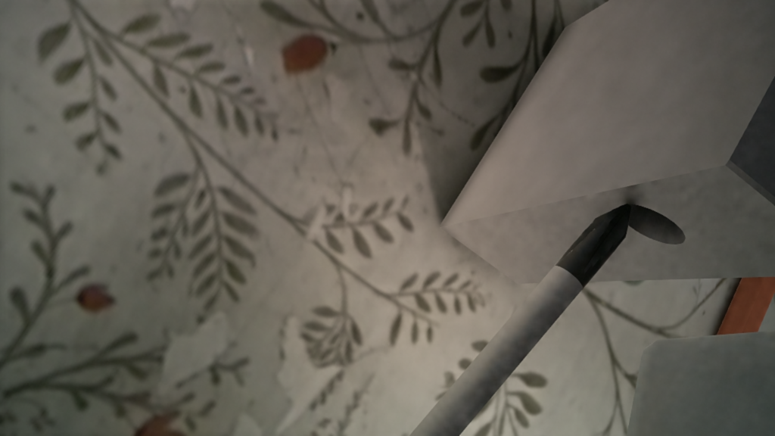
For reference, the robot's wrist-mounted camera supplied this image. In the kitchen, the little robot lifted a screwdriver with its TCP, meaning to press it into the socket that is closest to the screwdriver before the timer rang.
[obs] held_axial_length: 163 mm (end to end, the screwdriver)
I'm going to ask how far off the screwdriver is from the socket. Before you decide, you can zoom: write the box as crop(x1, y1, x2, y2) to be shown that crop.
crop(505, 160, 775, 430)
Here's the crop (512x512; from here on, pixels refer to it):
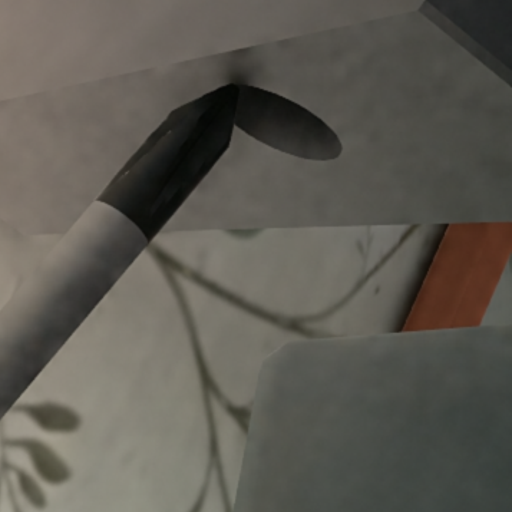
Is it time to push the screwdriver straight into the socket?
Not yet. Swing the screwdriver's tail end 10° right, pivoting on its leading end. Move the screwdriver 4.2 mm right and 2.7 mm to the far side. Then guide it straight in.
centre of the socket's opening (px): (276, 122)
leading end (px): (234, 87)
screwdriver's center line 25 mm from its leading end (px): (35, 323)
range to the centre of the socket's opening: 13.4 cm
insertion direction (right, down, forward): [0.53, -0.81, 0.24]
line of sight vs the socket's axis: 68°
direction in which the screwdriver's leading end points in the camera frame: [0.66, -0.72, 0.19]
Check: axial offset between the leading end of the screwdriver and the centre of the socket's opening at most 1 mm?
yes
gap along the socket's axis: 0.1 mm
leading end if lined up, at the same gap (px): (276, 124)
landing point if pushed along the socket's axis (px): (235, 86)
